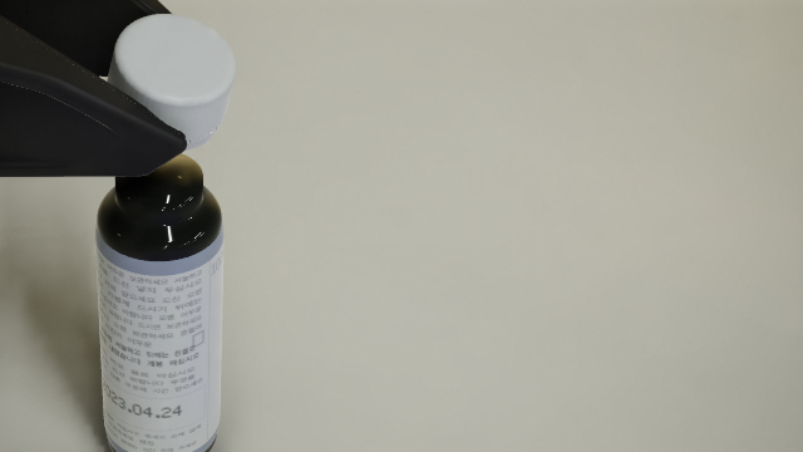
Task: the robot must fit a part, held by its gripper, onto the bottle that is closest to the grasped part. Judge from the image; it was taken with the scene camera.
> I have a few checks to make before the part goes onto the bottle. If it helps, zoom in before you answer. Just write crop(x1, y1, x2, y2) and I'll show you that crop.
crop(20, 10, 290, 280)
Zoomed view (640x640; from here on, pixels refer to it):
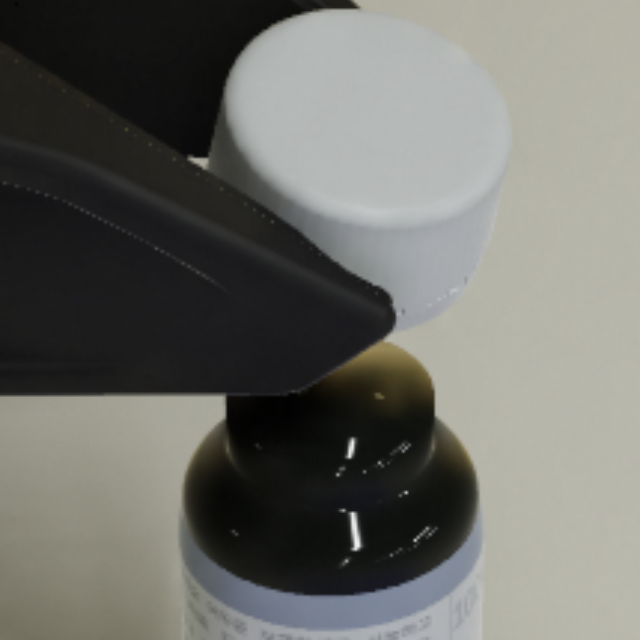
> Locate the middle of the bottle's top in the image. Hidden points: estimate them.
(329, 392)
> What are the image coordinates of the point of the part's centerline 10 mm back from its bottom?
(365, 140)
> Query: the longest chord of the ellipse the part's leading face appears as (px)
282
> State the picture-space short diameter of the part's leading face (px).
207
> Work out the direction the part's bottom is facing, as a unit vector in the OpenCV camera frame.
[-0.28, 0.59, 0.76]
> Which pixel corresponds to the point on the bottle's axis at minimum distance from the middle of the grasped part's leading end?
(327, 253)
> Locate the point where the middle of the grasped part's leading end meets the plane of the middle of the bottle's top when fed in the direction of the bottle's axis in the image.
(344, 368)
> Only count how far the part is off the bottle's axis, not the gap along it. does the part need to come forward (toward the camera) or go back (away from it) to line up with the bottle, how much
forward, 3 mm
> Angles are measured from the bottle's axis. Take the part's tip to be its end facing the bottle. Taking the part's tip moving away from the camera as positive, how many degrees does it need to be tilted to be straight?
-14°
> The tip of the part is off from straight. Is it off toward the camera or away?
away
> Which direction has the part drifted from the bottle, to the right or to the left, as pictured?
It has drifted to the right.
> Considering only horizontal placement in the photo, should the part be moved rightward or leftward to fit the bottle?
It should be moved leftward.
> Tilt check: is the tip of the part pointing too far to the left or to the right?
left
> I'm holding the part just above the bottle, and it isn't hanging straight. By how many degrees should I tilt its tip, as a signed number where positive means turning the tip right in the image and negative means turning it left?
10°
